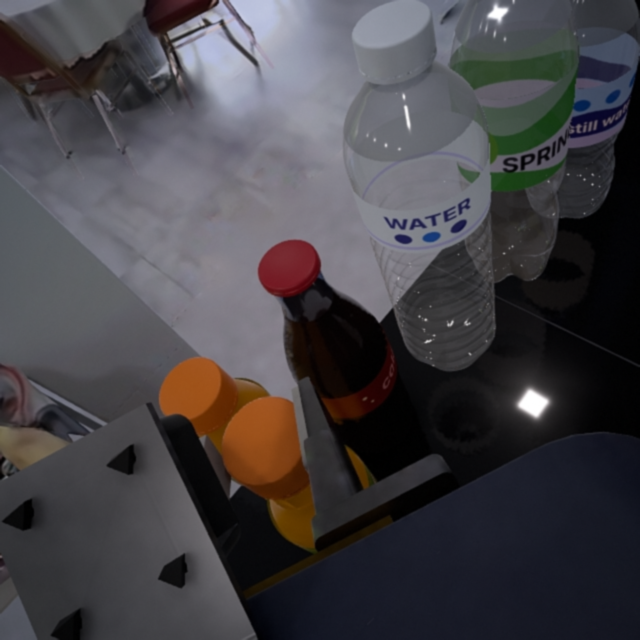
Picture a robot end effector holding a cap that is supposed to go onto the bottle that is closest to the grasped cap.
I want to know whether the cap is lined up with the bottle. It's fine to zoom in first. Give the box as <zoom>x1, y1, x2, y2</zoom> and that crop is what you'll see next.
<zoom>210, 400, 360, 550</zoom>
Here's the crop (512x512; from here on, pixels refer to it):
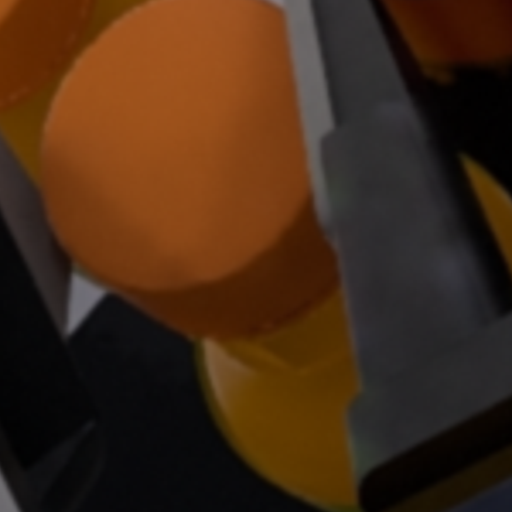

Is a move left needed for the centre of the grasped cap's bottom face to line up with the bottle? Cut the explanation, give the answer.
yes

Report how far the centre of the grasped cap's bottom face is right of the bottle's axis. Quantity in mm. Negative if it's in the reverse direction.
+3

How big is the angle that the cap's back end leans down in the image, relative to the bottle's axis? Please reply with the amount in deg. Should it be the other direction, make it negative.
0
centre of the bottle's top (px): [261, 223]
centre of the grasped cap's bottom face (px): [244, 186]
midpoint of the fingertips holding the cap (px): [173, 103]
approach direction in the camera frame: [0.30, 0.52, 0.80]
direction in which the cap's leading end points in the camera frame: [0.30, 0.52, 0.80]
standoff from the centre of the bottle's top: 14 mm
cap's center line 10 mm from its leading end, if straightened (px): [210, 156]
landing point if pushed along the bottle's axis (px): [287, 223]
